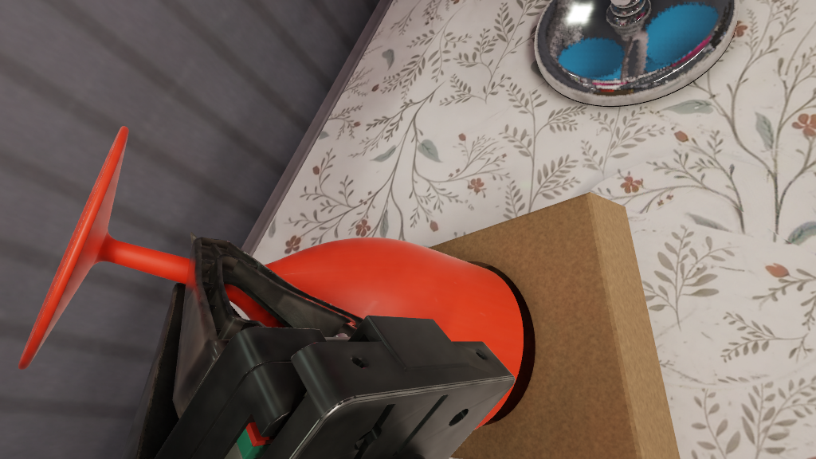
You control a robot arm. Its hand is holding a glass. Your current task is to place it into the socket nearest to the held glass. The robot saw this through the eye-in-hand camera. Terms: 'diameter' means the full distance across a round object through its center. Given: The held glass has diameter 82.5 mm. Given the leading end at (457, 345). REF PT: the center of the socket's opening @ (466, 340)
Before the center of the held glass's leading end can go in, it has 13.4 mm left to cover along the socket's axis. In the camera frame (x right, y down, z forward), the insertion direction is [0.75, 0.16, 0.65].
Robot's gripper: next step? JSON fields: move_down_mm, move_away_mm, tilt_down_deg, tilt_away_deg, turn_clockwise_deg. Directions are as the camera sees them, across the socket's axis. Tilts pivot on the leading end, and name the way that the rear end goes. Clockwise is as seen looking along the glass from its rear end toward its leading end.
{"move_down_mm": -2.4, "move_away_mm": 5.5, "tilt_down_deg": 11, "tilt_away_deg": -2, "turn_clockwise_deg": 0}
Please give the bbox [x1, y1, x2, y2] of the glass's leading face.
[404, 266, 524, 434]
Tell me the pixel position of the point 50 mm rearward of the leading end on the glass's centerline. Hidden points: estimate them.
(378, 324)
